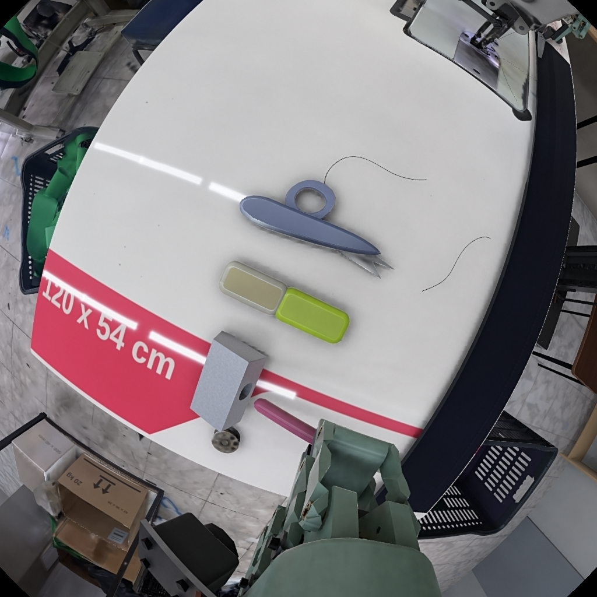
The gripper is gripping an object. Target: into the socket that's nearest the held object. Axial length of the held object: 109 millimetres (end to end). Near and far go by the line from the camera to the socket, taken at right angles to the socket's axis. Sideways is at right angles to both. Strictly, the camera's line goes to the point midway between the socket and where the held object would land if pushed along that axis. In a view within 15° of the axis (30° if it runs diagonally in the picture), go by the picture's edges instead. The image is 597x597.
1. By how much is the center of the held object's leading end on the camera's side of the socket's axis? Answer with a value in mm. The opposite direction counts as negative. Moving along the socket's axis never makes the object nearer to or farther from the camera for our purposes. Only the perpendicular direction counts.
7.6

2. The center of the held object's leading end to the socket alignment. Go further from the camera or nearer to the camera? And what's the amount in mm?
7.6 mm further

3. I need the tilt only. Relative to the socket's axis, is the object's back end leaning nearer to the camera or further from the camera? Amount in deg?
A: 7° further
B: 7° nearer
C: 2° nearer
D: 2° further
B

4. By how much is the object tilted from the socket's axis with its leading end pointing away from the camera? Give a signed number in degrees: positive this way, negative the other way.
7
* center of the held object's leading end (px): (255, 401)
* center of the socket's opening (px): (245, 391)
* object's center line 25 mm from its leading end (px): (284, 419)
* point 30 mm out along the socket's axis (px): (278, 412)
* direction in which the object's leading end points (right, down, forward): [-0.82, -0.33, 0.46]
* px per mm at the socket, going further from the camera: 0.5
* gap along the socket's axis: 13.4 mm
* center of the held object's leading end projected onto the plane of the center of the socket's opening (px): (241, 391)
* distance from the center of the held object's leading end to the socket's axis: 7.8 mm
